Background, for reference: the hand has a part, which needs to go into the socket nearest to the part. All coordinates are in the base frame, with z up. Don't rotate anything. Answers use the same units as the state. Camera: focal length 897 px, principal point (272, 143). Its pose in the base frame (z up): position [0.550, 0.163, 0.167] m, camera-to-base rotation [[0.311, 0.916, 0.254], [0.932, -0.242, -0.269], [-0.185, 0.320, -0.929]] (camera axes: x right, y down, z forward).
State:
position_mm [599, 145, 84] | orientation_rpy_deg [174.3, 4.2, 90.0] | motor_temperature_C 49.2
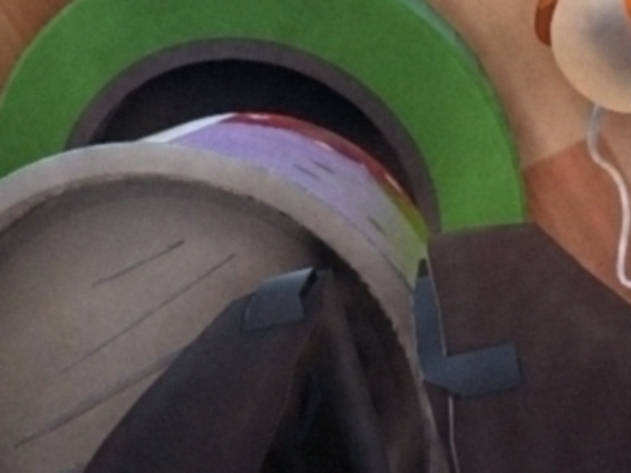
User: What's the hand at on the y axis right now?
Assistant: 145
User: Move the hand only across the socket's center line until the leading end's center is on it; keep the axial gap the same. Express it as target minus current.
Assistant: [-5, -5, 0]
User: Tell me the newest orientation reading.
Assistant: [174.3, 4.2, 90.0]
